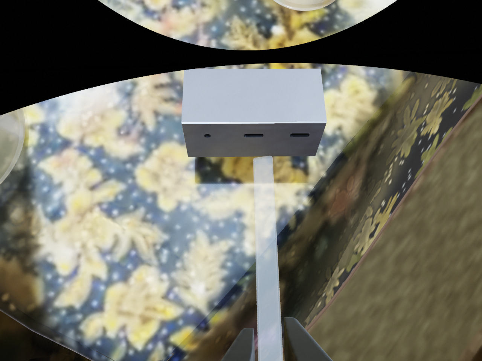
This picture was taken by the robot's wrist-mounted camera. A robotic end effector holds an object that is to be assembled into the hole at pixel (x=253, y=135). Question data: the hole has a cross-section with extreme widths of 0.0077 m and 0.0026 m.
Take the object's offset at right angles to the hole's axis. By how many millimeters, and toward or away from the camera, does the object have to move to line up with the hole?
8.1 mm away from the camera.
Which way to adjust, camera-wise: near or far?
Far.
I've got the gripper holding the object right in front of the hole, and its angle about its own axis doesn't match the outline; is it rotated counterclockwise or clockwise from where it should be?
It's rotated 14° counterclockwise from where it should be.
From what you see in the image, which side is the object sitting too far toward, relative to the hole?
The right
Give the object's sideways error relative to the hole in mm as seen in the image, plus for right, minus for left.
+3.1 mm
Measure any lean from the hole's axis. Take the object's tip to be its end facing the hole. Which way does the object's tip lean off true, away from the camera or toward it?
Away
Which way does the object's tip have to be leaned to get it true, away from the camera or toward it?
Toward
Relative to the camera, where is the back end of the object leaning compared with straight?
Toward the camera
